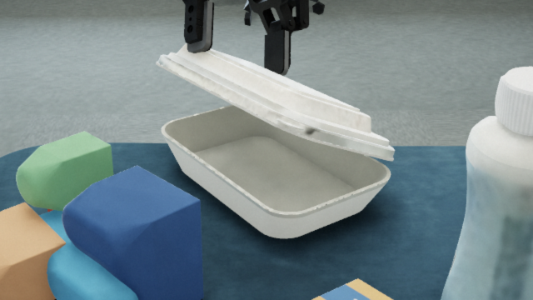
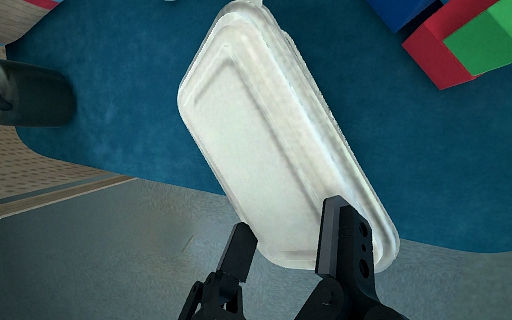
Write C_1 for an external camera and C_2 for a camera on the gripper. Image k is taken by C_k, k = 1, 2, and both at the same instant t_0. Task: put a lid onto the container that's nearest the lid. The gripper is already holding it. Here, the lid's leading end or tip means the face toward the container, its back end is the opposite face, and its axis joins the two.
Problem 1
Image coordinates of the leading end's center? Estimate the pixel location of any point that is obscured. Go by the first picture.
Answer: [269, 110]
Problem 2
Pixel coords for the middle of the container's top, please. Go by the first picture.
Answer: [270, 148]
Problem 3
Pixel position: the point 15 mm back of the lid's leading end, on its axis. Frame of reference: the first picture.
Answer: [276, 92]
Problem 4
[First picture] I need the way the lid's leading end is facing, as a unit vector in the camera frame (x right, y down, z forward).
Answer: [-0.35, 0.92, 0.14]
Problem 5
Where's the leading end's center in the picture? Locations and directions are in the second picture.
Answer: [265, 159]
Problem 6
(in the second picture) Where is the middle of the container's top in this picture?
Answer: [273, 144]
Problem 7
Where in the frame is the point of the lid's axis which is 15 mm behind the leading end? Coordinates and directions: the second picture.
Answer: [253, 166]
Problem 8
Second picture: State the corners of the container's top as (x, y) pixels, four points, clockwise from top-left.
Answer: [182, 90], [280, 15], [383, 210], [267, 251]
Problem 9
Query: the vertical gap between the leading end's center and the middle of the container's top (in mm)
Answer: 29.0
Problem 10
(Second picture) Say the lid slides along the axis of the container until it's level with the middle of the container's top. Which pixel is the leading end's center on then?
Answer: [272, 154]
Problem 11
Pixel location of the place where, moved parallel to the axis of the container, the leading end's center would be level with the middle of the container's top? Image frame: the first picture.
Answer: [269, 143]
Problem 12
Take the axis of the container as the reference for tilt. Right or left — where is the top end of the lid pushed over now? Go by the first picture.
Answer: It is pushed over to the right.
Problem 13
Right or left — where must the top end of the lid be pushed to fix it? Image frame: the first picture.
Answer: It must be pushed to the left.
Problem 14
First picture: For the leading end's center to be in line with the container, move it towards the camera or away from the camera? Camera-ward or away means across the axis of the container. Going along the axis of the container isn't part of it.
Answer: Towards
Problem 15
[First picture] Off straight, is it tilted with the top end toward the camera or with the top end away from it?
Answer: Top away
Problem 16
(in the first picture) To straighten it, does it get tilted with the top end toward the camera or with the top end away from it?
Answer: Top toward
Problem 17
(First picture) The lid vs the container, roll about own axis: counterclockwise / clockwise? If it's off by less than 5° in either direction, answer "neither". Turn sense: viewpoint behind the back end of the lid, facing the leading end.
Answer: neither
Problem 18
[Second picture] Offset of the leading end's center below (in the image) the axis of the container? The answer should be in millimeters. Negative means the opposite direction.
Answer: 9.5
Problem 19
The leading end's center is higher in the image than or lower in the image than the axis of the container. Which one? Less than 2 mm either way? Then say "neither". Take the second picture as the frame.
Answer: Lower
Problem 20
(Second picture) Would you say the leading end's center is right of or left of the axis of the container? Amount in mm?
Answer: 0.3 mm left
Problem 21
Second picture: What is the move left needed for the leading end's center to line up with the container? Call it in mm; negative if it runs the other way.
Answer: -0.3
